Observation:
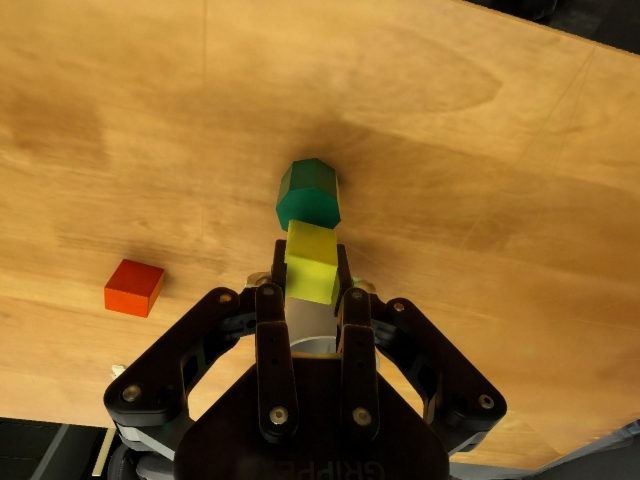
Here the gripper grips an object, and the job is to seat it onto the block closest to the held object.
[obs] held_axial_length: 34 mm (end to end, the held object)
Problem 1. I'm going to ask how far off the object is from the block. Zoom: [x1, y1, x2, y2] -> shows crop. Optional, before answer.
[240, 160, 410, 330]
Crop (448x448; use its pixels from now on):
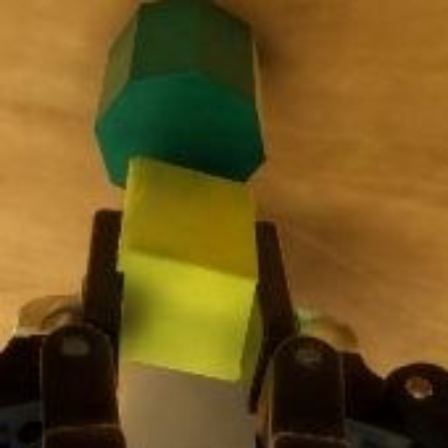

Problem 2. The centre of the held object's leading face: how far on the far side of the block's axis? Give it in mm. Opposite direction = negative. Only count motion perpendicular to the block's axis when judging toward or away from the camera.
14.4

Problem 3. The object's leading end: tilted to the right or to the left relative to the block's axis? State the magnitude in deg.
1° left
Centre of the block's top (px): (180, 146)
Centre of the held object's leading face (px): (186, 219)
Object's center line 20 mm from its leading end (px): (185, 275)
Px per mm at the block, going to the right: 4.4
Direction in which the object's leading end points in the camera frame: [-0.01, -0.59, 0.81]
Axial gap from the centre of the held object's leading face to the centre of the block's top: 8.8 mm
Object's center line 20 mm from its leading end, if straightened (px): (183, 280)
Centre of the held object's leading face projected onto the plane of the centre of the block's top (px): (187, 195)
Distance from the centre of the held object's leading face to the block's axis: 14.6 mm
